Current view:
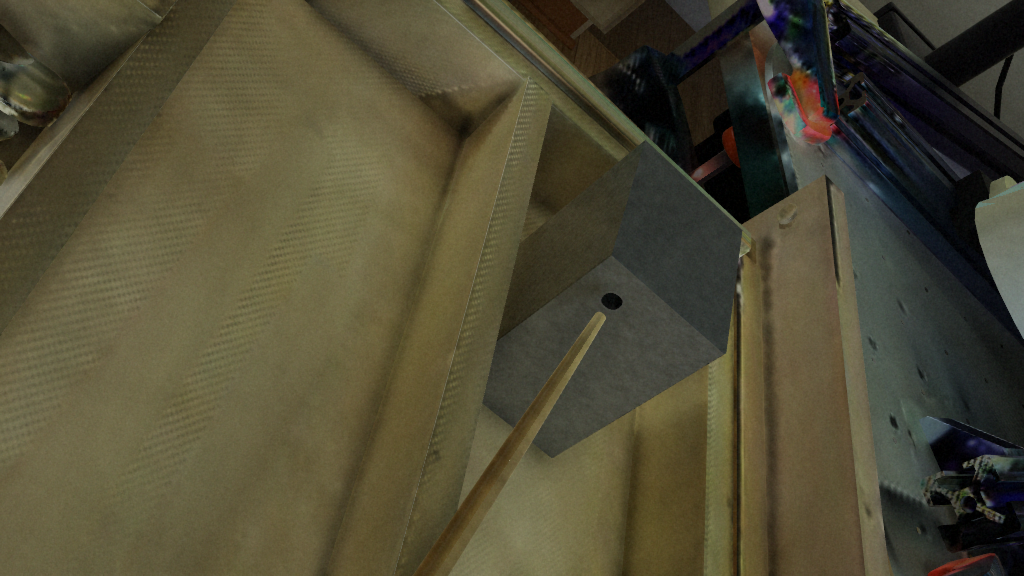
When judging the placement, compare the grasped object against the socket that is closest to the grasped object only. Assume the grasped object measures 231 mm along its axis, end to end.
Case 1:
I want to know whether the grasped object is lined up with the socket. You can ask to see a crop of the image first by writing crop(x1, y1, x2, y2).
crop(510, 190, 690, 370)
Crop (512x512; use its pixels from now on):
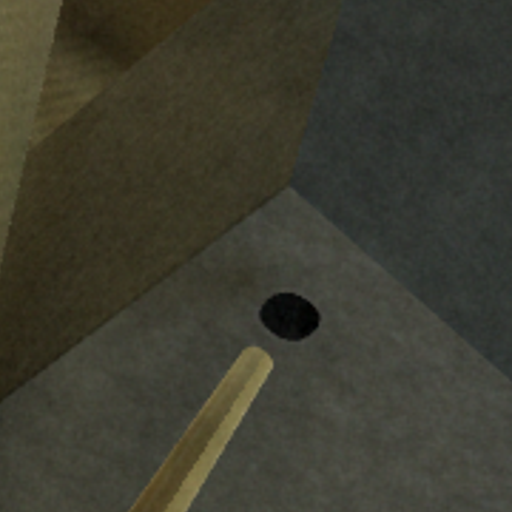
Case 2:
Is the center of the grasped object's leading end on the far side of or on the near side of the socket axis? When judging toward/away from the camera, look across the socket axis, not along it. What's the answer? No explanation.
near side
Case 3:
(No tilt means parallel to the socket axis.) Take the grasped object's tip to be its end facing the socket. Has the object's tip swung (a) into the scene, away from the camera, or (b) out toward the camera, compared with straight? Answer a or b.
b
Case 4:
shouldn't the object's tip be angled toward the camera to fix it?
no
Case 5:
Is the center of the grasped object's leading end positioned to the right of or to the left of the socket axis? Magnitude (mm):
1.7 mm left
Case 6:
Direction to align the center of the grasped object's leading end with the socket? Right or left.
right
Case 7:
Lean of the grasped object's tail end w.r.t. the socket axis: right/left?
left
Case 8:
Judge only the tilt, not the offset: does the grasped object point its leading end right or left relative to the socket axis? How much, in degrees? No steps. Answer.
12° right
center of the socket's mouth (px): (289, 316)
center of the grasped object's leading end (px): (257, 359)
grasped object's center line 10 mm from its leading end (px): (209, 432)
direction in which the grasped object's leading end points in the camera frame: [0.46, -0.59, 0.67]
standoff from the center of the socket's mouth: 10.8 mm
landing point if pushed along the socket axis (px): (279, 282)
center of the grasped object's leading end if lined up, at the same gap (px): (268, 394)
